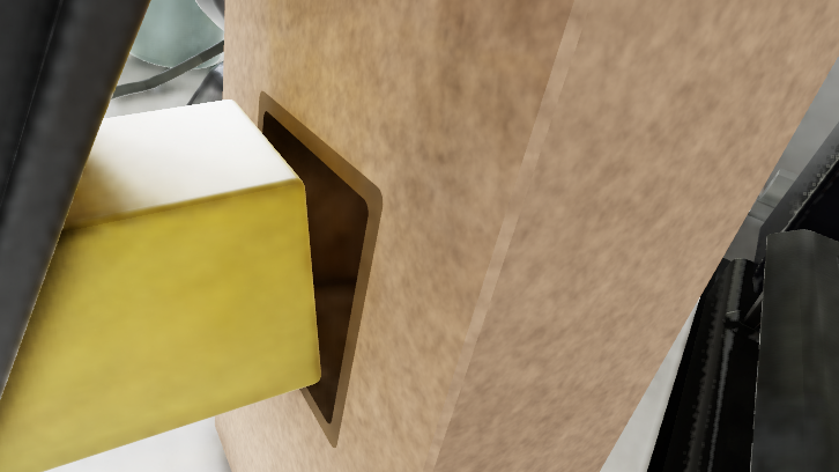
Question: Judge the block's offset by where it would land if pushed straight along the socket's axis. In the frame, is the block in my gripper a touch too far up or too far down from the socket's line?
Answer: up
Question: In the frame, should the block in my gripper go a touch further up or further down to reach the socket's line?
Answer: down
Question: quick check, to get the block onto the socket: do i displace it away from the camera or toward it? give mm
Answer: away from the camera, 2.9 mm
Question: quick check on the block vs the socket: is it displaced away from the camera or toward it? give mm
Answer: toward the camera, 2.9 mm
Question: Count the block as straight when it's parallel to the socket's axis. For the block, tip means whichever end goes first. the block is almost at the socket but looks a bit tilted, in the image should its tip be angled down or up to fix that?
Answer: its tip should be angled down.
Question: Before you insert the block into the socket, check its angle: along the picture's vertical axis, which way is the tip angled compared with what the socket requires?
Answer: Up
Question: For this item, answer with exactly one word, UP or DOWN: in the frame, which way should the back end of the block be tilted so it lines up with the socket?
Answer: UP
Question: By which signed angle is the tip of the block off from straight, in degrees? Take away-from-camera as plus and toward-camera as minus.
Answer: -8°
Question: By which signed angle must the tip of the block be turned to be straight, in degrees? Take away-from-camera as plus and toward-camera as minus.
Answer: +8°
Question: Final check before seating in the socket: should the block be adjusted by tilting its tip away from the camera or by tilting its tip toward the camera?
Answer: It should be adjusted by tilting its tip 8° away from the camera.
